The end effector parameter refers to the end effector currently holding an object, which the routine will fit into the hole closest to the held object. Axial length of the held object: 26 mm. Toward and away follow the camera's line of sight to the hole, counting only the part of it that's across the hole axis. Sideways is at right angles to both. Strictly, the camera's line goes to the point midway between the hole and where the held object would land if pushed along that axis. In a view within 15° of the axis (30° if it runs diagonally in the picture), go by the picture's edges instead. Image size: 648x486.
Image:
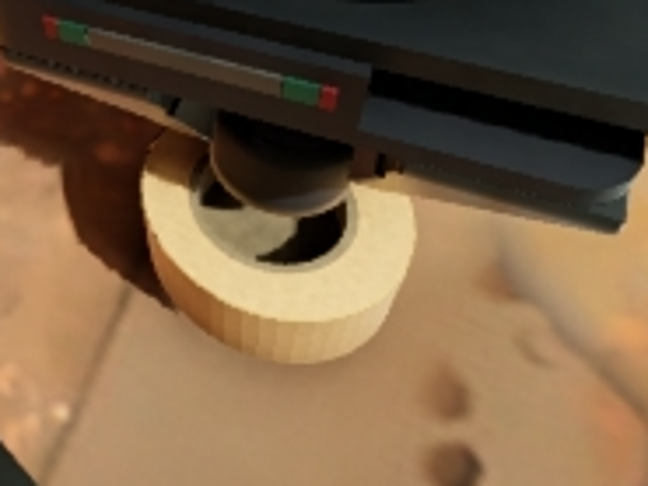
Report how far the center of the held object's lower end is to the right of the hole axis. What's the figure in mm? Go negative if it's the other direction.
0.8
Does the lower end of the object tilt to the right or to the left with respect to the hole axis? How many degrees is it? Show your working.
Lower end at (279, 162)
10 mm back along its center line: (282, 139)
If it were straight, that would be at (280, 145)
The difference has a component of 1.4 px to the right
At about 6.71 px/mm, that's 1.4 / 6.71 = 0.2 mm
Its back end leans asin(0.2 / 10) = 1° that way, so its lower end points to the left
So: left, 1°
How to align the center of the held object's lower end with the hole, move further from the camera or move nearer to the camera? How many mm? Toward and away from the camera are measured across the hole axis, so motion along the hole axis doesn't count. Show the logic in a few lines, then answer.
Lower end at (279, 162), hole at (270, 202)
Gap along the axis ≈ 2.7 mm
Pushed straight in, it lands at (278, 167)
Its miss has a component of 36.1 px further from the camera
Scale that way ≈ 5.01 px/mm
Offset = 36.1 / 5.01 = 7.2 mm
So: nearer, 7.2 mm
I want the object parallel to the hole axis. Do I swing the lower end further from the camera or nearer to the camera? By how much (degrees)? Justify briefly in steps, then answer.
If it were straight, the object would be seen about 18° from end-on
It's seen about 26° from end-on
Its back end leans 26 - 18 = 8° further from the camera, so its lower end points nearer to the camera
So: further, 8°
